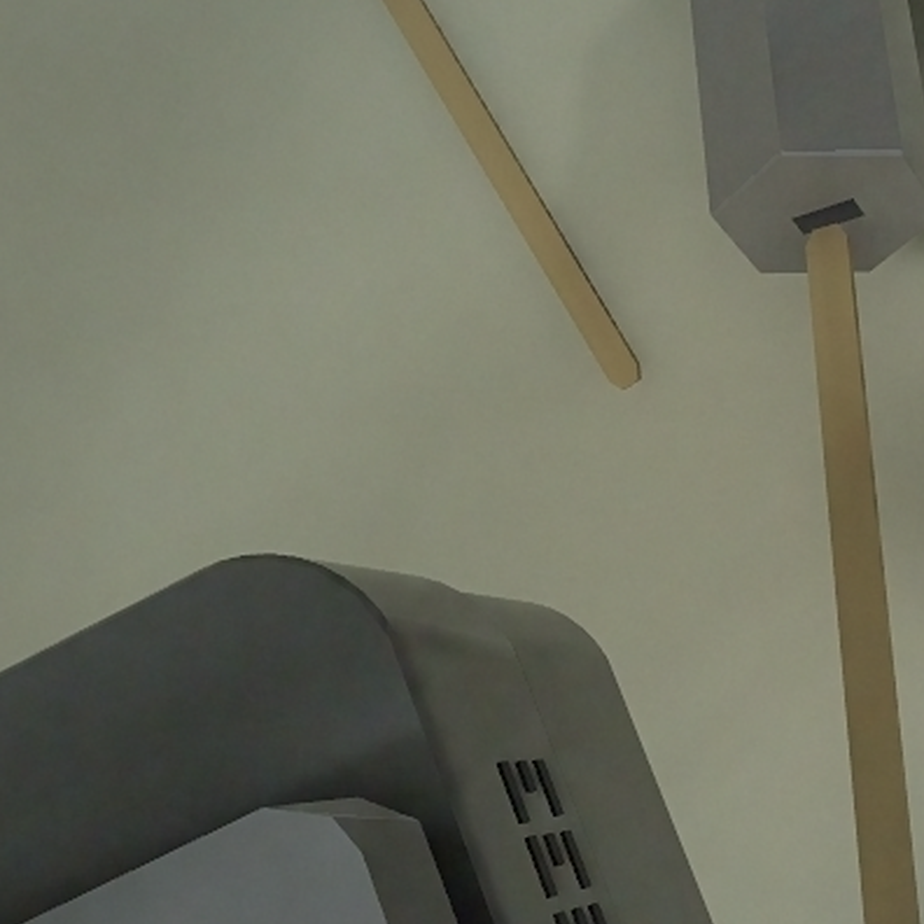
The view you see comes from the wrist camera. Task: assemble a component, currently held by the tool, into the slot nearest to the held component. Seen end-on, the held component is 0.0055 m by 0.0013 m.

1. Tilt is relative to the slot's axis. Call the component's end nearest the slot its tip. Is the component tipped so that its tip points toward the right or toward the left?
Its tip points toward the right.
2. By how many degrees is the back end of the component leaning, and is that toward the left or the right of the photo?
1.6°, toward the left.
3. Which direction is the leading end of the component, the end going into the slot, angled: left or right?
right
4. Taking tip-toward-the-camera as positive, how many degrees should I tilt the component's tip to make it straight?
2.5 degrees
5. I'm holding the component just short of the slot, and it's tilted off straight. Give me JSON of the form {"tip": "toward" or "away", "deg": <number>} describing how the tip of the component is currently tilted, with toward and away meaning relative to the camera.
{"tip": "away", "deg": 2.5}
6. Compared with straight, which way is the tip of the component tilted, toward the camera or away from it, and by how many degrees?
Away from the camera, 2.5°
